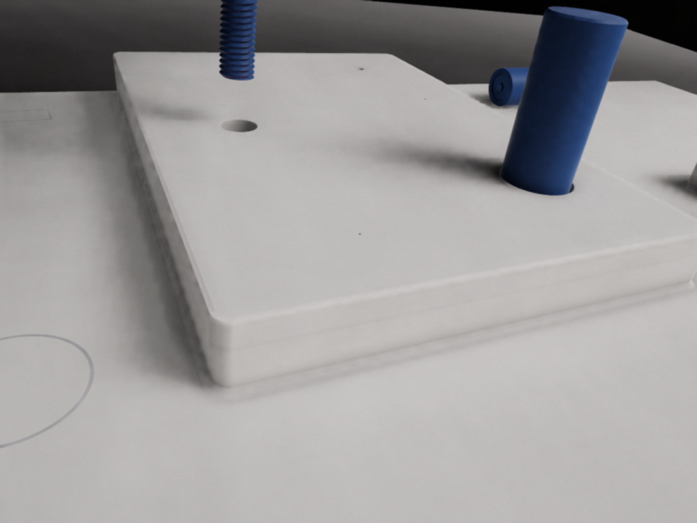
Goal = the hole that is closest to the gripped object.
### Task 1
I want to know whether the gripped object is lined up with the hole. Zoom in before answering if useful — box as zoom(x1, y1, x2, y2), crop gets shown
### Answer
zoom(150, 0, 340, 190)
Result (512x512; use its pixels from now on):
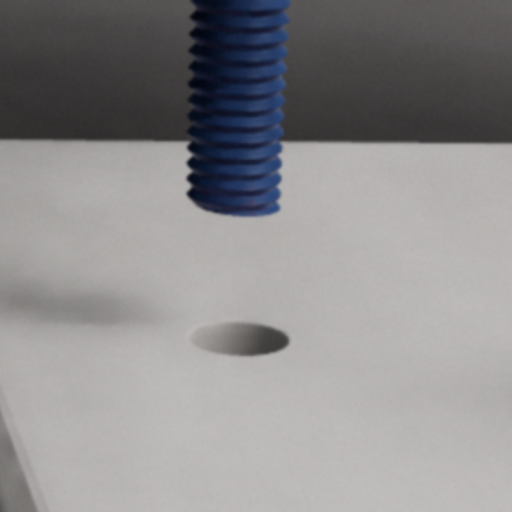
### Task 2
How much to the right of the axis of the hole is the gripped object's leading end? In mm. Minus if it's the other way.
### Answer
0
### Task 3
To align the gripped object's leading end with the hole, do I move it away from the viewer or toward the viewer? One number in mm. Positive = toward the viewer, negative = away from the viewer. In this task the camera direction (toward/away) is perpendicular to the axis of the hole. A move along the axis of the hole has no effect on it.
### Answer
0
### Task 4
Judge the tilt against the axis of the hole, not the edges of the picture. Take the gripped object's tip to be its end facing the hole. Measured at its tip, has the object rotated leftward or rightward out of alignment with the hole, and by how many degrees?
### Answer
Leftward, 2°
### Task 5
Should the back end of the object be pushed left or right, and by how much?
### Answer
Left, 2°
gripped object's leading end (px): [233, 204]
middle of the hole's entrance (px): [238, 337]
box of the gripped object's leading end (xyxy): [186, 191, 280, 218]
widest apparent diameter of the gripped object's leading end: 95 px
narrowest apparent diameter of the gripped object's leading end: 25 px
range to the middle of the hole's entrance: 14.6 cm
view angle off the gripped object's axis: 75°
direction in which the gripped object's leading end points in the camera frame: [-0.13, 0.84, 0.52]
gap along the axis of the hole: 12 mm
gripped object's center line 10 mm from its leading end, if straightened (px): [233, 84]
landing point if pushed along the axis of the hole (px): [234, 336]
